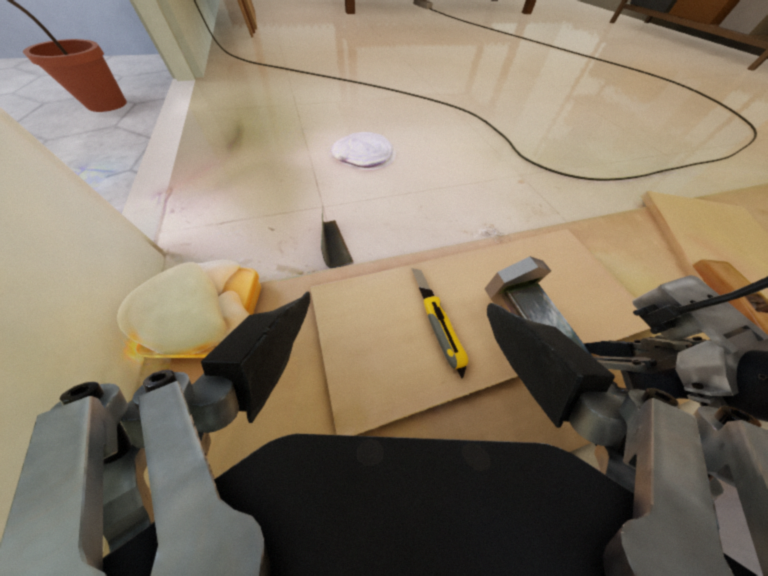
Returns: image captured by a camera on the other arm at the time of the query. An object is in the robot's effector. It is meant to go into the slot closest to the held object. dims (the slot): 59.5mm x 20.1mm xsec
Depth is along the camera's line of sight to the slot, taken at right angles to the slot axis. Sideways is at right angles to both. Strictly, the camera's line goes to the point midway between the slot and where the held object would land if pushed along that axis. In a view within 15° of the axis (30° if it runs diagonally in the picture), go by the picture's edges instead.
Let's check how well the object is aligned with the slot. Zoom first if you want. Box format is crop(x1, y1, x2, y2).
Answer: crop(470, 260, 570, 360)
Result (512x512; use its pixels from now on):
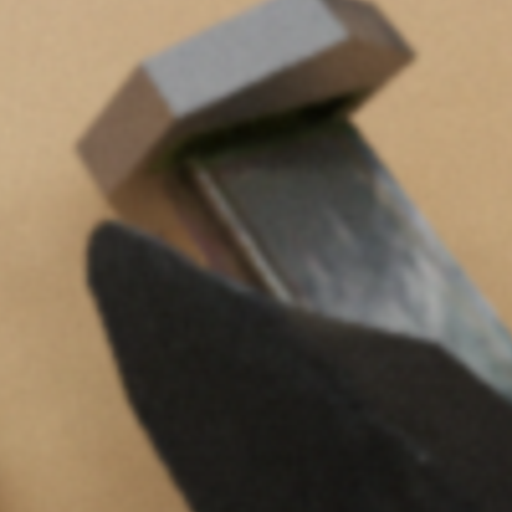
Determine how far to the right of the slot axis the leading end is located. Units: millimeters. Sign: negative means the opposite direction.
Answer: -4.0
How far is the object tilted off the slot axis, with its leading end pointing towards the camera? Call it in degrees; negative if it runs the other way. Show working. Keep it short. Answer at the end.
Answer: If it were straight, the object would be seen about 74° from end-on
It's seen about 75° from end-on
Its tail end leans 75 - 74 = 1° further from the camera, so its leading end points nearer to the camera
Answer: 1
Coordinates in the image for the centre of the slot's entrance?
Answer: (257, 131)
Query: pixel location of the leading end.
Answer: (250, 148)
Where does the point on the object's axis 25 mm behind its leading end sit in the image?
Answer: (299, 217)
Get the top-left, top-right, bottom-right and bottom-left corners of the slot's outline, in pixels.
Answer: (189, 136), (358, 91), (320, 127), (157, 171)
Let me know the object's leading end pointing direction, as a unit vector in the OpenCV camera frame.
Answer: [-0.30, -0.83, 0.48]
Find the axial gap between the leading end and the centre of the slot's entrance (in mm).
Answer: 2.0
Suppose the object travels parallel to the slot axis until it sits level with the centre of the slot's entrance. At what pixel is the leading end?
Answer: (247, 142)
